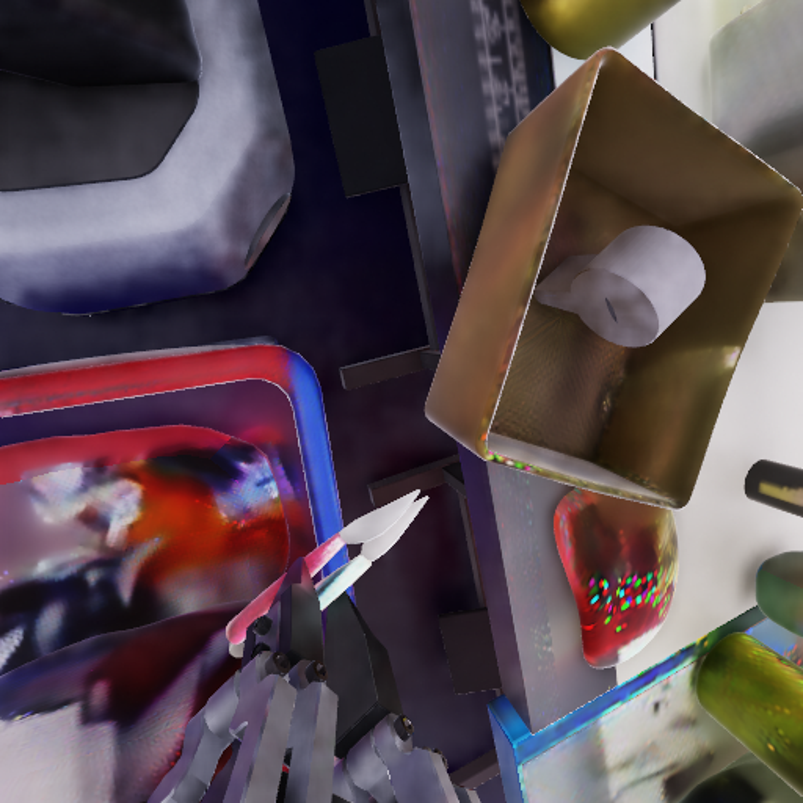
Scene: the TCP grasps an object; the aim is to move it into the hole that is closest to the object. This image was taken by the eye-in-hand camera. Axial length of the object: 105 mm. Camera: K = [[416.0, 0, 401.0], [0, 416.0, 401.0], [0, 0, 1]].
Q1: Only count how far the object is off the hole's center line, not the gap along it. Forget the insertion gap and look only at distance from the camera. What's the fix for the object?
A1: Move it toward the camera.
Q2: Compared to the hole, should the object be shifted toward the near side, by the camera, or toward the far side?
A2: Toward the near side, 4.6 mm.
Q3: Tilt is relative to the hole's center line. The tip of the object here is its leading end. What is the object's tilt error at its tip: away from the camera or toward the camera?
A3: The tip is off by 14.5° toward the camera.
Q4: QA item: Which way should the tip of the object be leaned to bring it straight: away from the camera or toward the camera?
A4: The tip should be leaned 14.5° away from the camera.
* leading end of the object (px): [424, 493]
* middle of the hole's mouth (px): [611, 310]
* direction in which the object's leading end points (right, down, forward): [0.74, -0.66, -0.13]
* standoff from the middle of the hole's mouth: 106.5 mm
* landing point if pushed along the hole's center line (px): [605, 314]
